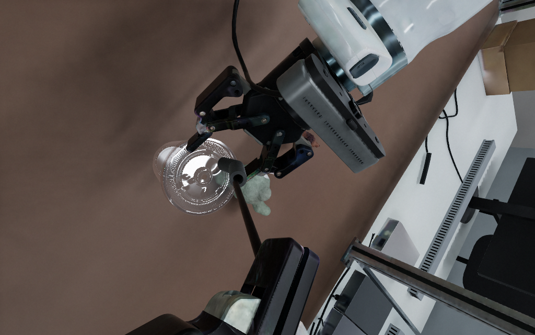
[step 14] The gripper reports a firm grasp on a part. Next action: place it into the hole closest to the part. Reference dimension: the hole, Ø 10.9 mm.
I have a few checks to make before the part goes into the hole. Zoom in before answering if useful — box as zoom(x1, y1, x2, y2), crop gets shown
zoom(190, 140, 290, 240)
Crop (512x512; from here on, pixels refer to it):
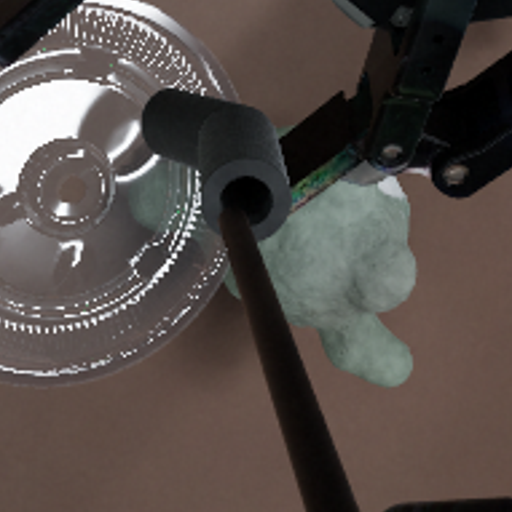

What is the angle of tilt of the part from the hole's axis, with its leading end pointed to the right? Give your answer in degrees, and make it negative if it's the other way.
-3

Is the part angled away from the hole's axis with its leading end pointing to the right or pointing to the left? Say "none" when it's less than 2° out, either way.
Left

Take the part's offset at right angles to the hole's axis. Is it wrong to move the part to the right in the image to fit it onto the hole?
No

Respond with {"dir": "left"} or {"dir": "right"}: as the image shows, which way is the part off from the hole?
{"dir": "left"}

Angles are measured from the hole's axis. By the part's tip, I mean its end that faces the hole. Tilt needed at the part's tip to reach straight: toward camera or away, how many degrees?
Toward, 4°

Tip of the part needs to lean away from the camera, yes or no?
No

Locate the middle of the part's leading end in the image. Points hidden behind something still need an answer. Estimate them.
(232, 220)

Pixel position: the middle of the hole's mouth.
(246, 201)

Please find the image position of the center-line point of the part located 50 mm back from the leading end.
(259, 299)

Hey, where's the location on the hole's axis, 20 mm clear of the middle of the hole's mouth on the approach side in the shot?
(251, 234)

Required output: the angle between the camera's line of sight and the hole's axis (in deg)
19°

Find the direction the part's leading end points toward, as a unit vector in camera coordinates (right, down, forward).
[-0.20, -0.21, 0.96]

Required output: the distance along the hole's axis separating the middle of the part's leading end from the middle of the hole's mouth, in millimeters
9.3 mm

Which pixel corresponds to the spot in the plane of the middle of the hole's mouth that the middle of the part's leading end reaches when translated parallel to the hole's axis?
(230, 205)

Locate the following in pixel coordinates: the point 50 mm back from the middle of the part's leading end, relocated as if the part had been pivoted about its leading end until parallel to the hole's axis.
(244, 319)
